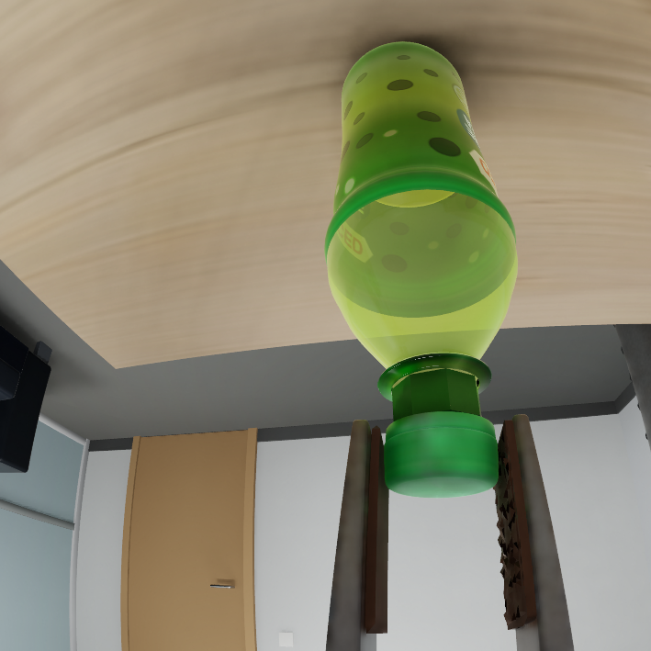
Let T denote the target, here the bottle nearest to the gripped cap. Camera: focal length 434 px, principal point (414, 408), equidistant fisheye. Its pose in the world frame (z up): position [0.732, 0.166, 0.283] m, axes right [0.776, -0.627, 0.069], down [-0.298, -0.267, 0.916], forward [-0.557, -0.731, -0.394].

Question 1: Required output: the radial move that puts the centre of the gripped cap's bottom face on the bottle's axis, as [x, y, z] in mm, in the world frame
[-0.3, -0.4, 0.0]
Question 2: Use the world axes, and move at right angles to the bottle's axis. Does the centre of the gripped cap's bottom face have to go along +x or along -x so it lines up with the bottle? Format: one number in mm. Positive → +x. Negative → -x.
0
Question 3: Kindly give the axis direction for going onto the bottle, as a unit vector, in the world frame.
[0.00, 0.00, -1.00]
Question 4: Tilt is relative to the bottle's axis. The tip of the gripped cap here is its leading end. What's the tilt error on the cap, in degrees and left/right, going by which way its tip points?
4° right
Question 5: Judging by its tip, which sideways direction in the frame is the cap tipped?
Right
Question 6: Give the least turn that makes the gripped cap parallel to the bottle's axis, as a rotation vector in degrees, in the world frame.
[2, 3, 0]
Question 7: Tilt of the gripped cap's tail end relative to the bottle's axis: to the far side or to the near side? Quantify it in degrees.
0 degrees
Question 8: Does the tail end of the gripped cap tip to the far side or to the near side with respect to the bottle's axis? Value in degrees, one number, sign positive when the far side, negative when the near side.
0
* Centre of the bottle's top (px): (439, 428)
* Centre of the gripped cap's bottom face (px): (440, 432)
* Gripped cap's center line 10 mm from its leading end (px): (441, 468)
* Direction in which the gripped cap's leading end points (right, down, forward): [-0.01, -0.92, 0.39]
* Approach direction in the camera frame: [-0.07, -0.92, 0.39]
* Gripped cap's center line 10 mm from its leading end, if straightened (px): (443, 468)
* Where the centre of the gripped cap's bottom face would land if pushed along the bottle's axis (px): (439, 427)
